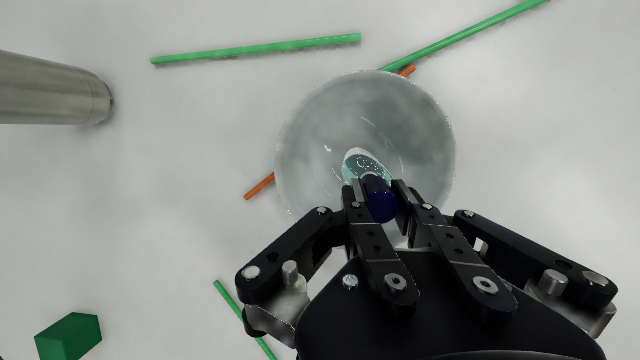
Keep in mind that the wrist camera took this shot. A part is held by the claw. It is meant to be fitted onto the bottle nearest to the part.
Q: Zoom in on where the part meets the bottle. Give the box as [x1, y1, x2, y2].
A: [330, 140, 430, 240]
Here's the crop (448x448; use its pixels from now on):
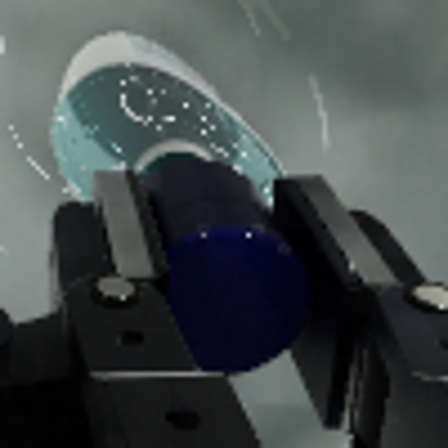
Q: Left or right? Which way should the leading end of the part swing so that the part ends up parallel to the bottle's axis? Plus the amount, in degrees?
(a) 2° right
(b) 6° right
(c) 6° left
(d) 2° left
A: b
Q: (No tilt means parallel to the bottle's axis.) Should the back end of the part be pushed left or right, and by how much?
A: Left, 6°
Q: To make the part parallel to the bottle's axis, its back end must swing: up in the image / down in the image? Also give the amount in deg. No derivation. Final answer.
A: 12° up
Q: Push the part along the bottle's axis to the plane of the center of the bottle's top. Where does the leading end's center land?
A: (185, 206)
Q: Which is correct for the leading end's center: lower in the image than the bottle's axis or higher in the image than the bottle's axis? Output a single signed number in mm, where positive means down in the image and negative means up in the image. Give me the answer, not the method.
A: +4.1
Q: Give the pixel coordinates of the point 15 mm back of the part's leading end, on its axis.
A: (209, 268)
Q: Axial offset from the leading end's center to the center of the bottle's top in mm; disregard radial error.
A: Can't tell exactly when looking along the axis: about 5 to 25 mm. A look from the side would help.
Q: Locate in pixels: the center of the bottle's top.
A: (176, 183)
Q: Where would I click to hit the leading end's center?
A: (192, 224)
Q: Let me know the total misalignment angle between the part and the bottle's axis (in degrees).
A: 14
